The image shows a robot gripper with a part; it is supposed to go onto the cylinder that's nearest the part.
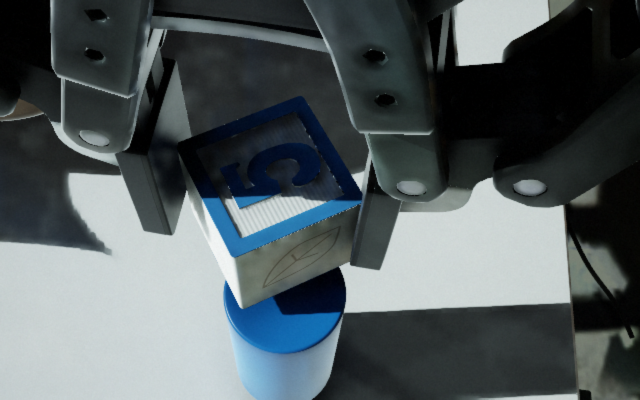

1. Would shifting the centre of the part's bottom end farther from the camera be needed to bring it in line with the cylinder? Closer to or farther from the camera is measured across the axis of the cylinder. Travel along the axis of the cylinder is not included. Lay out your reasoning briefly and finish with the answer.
Lower end at (272, 233), cylinder at (285, 292)
Gap along the axis ≈ 5.3 mm
Pushed straight on, it lands at (272, 242)
Its miss has a component of 49.6 px farther from the camera
Scale that way ≈ 3.84 px/mm
Offset = 49.6 / 3.84 = 12.9 mm
=> no
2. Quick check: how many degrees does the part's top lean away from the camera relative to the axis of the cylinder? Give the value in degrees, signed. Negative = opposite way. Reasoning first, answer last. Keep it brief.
Lower end at (272, 233)
20 mm back along its center line: (271, 193)
If it were straight, that would be at (272, 194)
The difference has a component of 0.9 px farther from the camera
At about 4.09 px/mm, that's 0.9 / 4.09 = 0.2 mm
Its top leans asin(0.2 / 20) = 1° that way, so its lower end points closer to the camera
=> 1
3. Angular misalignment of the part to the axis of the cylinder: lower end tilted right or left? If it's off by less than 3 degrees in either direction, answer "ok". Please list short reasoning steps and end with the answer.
Lower end at (272, 233)
20 mm back along its center line: (271, 193)
If it were straight, that would be at (272, 194)
The difference has a component of 1.3 px left
At about 4.62 px/mm, that's 1.3 / 4.62 = 0.3 mm
Its top leans asin(0.3 / 20) = 1° that way, so its lower end points right
=> ok
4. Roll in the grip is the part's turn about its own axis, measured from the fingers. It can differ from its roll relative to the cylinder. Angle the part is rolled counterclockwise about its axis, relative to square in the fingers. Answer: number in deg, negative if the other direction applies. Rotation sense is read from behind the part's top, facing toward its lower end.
36
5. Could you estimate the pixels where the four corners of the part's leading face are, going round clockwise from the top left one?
(191, 208), (302, 162), (356, 258), (239, 311)
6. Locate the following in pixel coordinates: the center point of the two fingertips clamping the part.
(271, 212)
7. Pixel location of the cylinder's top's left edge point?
(222, 291)
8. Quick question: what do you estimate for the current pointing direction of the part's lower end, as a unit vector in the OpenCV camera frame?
[-0.04, 0.47, 0.88]
